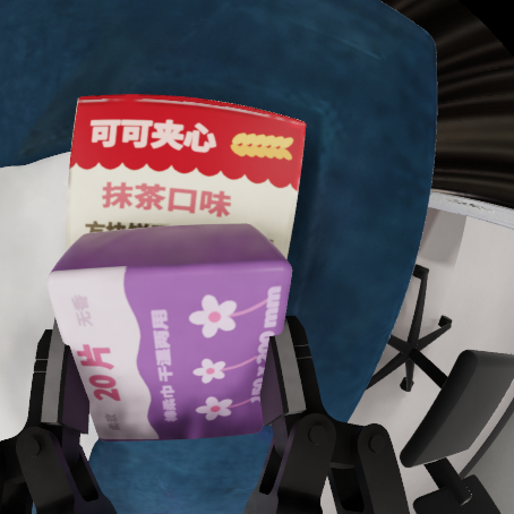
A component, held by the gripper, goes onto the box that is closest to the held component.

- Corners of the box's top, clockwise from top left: (75, 95), (310, 122), (248, 410), (74, 395)
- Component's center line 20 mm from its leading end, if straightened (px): (168, 331)
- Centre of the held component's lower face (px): (170, 310)
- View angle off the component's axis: 31 degrees

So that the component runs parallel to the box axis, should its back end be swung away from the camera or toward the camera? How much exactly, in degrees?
Toward, 7 degrees

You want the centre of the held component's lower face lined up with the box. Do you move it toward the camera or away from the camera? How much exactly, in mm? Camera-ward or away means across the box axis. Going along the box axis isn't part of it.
Toward, 16 mm
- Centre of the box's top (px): (174, 272)
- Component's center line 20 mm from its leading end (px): (169, 337)

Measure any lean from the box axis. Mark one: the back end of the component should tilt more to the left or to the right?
left

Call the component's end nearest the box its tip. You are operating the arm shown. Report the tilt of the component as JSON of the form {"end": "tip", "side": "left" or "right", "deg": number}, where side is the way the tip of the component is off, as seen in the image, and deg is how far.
{"end": "tip", "side": "left", "deg": 2}
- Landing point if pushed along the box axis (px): (170, 305)

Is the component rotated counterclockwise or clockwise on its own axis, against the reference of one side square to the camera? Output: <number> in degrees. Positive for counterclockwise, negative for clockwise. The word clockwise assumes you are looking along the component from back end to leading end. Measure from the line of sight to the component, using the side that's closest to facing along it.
+5

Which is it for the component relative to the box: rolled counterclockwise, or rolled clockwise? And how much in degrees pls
Counterclockwise, 9 degrees

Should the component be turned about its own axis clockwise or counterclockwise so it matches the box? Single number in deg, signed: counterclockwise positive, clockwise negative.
-9
